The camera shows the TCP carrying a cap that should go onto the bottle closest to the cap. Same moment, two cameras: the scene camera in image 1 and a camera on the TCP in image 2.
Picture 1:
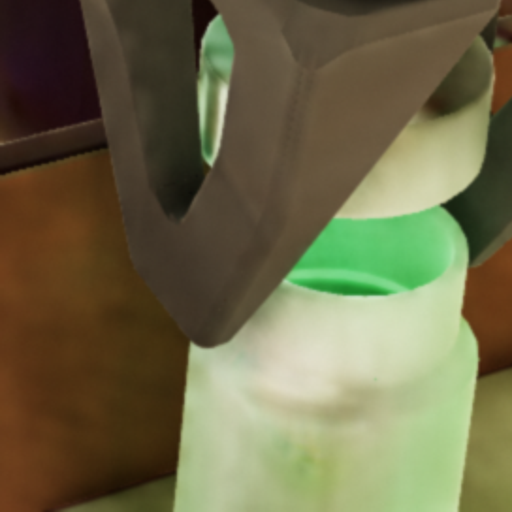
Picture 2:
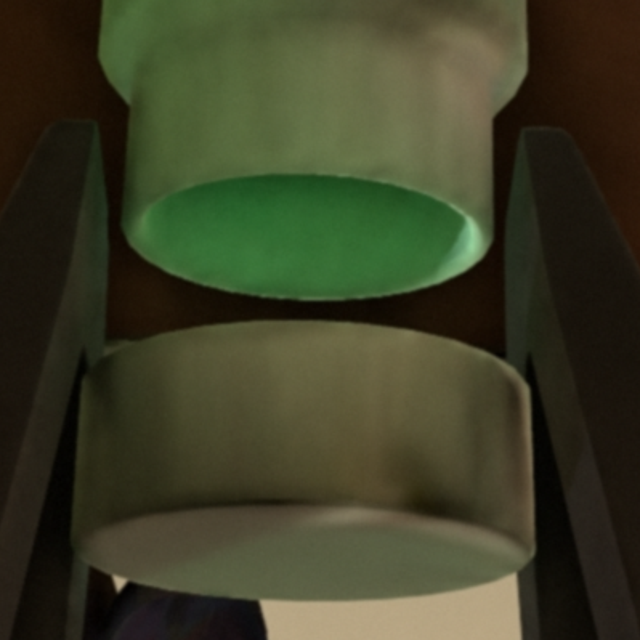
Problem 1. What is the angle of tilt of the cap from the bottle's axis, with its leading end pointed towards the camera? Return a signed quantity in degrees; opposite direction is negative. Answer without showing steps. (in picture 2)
0
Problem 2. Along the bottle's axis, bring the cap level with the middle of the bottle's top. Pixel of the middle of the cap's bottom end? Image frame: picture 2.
[309, 255]
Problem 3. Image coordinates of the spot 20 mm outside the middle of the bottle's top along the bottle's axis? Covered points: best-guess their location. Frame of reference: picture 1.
[368, 66]
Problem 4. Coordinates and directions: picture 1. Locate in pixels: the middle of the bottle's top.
[348, 235]
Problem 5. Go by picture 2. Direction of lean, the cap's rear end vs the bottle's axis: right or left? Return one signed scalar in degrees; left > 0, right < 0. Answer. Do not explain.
-1
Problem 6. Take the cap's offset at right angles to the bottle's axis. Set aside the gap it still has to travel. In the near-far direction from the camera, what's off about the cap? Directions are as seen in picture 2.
It's too far from the camera.
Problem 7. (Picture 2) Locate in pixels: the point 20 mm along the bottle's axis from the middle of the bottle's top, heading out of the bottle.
[297, 542]
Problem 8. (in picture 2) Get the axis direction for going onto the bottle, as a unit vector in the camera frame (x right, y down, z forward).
[0.03, -0.89, 0.46]
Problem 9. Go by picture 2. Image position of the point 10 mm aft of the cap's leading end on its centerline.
[302, 542]
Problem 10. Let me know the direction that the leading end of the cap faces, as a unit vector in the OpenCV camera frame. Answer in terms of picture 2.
[0.02, -0.89, 0.46]
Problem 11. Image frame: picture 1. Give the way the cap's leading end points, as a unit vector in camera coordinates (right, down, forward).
[-0.13, 0.86, 0.49]
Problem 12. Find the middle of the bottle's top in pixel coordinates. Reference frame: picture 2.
[307, 240]
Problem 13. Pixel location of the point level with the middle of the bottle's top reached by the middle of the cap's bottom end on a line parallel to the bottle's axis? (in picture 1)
[330, 222]
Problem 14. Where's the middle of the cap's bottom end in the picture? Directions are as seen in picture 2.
[305, 389]
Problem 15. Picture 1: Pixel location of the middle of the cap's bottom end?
[339, 144]
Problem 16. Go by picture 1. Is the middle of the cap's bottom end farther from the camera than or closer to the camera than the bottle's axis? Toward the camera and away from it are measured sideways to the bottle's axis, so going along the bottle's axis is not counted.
farther
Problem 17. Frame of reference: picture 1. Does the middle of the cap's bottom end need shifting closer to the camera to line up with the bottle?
yes
